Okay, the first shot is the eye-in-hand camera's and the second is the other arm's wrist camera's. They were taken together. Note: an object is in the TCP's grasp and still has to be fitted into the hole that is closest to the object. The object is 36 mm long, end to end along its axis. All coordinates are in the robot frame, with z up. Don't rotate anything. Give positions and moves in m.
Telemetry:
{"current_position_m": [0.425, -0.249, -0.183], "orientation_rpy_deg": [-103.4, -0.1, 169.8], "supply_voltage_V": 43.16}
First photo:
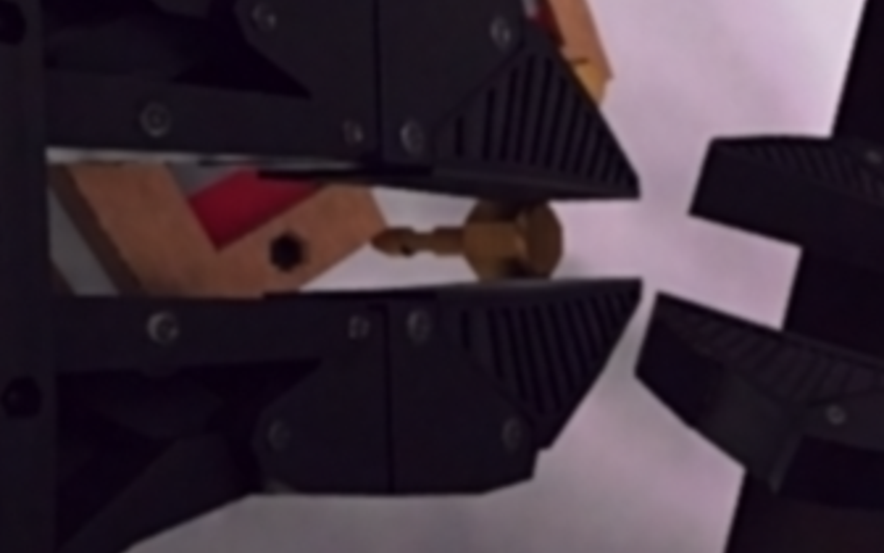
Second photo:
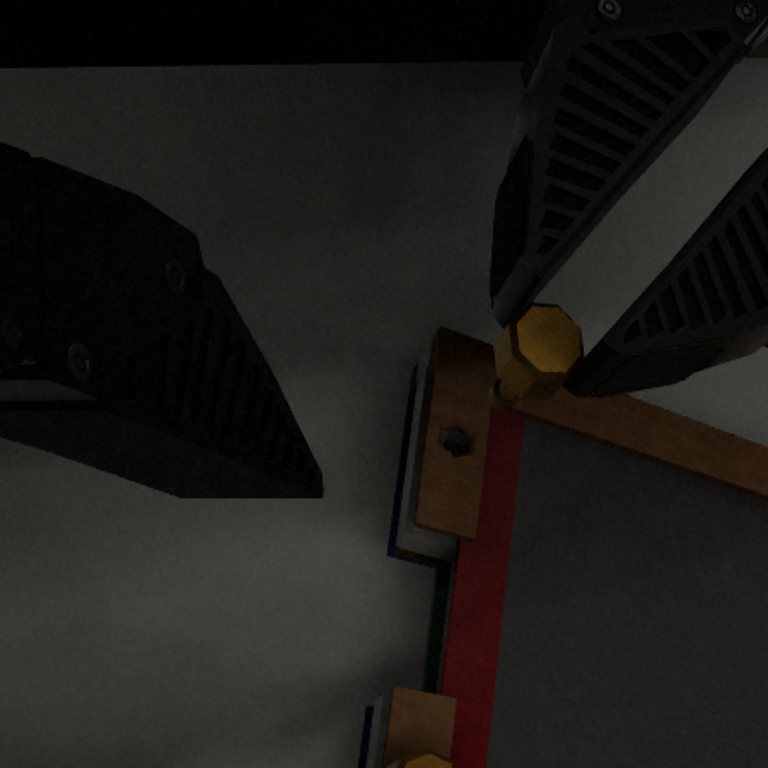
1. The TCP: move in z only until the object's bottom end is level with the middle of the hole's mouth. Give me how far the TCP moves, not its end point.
[0.000, 0.000, -0.022]
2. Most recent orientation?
[-103.4, -0.1, 169.8]
